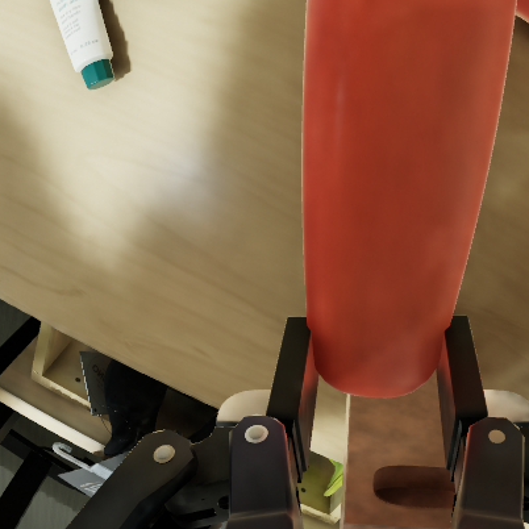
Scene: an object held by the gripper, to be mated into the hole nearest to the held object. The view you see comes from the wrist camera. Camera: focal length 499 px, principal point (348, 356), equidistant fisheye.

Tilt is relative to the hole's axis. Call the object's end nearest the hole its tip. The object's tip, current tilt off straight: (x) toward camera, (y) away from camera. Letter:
y
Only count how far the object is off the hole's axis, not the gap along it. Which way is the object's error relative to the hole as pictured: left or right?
Left
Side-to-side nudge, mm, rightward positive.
23.0 mm
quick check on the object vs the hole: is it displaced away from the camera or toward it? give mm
away from the camera, 7.1 mm
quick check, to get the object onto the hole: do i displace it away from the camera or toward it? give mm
toward the camera, 7.1 mm
